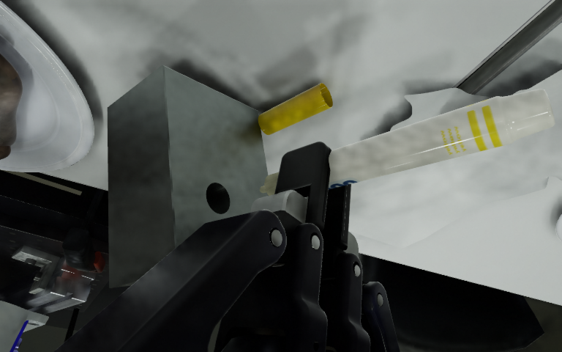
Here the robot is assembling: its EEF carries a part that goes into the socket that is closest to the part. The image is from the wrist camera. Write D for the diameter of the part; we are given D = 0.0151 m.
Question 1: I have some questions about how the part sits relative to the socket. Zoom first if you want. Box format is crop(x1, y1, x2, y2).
crop(170, 100, 360, 290)
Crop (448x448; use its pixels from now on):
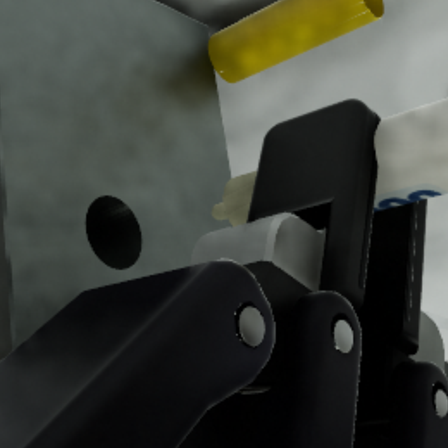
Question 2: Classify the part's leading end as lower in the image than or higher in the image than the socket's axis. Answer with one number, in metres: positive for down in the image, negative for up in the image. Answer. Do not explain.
0.0036
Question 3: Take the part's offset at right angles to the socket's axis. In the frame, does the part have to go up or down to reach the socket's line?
It has to go up in the frame.
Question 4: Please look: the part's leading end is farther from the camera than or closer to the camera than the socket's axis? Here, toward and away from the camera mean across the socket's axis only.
farther
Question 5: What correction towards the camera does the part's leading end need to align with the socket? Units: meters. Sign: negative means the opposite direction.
0.0089
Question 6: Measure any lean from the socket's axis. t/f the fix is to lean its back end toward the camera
false
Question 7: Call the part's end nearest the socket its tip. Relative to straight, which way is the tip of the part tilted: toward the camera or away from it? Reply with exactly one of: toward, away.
away
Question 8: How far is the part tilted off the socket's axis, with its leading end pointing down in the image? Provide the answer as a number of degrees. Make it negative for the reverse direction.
-3
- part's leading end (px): x=213, y=213
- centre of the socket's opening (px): x=114, y=232
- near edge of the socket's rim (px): x=88, y=241
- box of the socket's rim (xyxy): [85, 195, 141, 269]
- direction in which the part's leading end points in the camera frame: [-0.77, 0.24, 0.59]
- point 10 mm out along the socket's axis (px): x=149, y=218
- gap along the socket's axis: 0.0187 m
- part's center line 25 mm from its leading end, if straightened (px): x=315, y=176
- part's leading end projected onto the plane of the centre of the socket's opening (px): x=147, y=238
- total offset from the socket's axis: 0.0095 m
